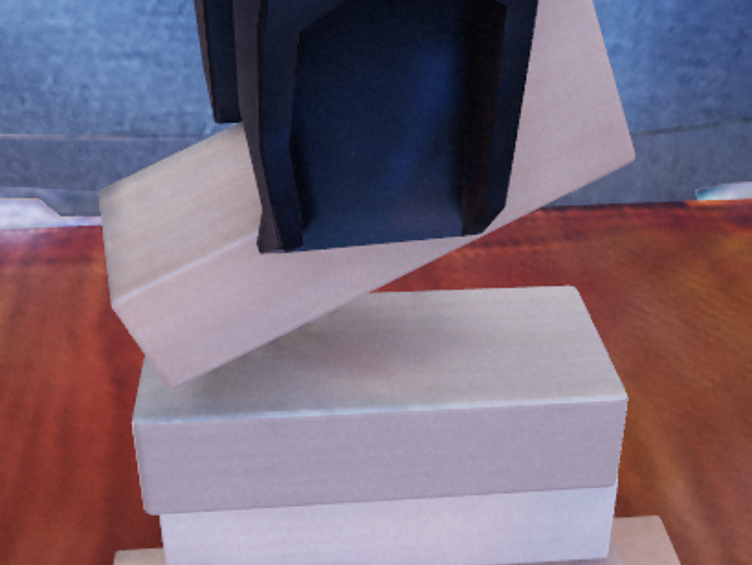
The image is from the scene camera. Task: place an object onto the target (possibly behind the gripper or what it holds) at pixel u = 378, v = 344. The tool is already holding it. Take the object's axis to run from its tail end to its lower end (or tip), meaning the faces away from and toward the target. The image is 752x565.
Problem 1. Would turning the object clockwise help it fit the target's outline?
Yes.
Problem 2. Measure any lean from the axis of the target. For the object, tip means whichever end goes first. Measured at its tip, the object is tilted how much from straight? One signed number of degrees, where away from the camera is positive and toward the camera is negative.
+6°
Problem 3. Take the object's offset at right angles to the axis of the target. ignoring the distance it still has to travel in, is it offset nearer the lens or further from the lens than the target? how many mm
further from the lens, 1 mm
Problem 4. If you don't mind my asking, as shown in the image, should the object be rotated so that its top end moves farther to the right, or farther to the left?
Its top end should move 22° farther to the right.
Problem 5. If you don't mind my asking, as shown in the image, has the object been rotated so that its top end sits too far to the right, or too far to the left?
Its top end sits 22° too far to the left.
